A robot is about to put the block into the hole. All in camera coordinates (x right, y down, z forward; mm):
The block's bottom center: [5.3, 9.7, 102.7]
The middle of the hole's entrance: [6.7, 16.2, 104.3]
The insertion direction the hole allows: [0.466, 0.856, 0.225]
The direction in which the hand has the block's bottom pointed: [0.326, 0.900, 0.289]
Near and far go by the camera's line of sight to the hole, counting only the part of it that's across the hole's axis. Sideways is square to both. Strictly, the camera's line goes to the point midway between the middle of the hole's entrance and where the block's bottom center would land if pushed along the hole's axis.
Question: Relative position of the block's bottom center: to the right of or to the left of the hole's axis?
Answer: right
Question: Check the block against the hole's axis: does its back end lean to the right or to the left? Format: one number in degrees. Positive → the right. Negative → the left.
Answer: 8.3
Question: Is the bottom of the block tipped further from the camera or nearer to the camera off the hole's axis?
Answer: further
